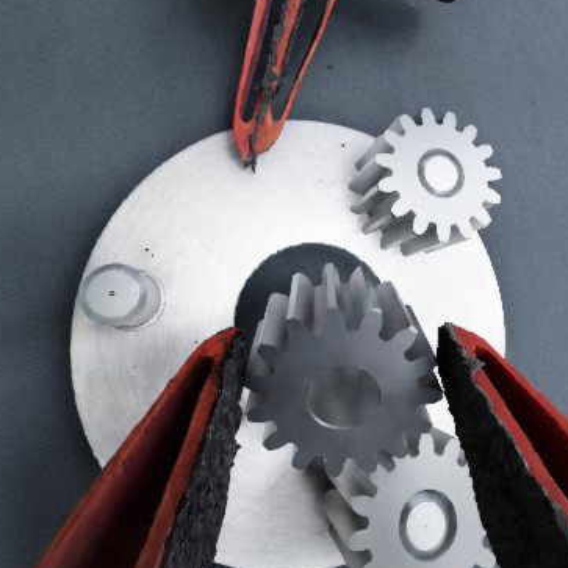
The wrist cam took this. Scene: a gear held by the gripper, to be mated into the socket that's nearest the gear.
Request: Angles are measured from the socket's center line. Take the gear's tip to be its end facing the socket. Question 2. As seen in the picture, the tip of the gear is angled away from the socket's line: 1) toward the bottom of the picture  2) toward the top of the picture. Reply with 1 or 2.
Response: 2

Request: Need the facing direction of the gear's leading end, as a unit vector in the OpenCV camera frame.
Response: [-0.03, -0.28, 0.96]

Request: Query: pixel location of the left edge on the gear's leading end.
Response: (257, 329)

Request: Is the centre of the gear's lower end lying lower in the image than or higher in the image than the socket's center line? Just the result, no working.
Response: Lower

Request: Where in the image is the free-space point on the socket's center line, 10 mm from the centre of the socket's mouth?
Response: (324, 322)

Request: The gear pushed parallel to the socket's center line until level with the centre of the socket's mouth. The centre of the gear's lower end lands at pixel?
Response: (320, 335)

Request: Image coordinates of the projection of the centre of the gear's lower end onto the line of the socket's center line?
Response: (333, 322)

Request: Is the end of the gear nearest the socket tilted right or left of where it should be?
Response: right

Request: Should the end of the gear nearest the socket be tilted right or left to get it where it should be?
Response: left

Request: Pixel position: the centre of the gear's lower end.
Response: (337, 337)

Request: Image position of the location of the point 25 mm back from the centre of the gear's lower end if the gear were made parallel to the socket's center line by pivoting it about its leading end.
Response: (370, 340)
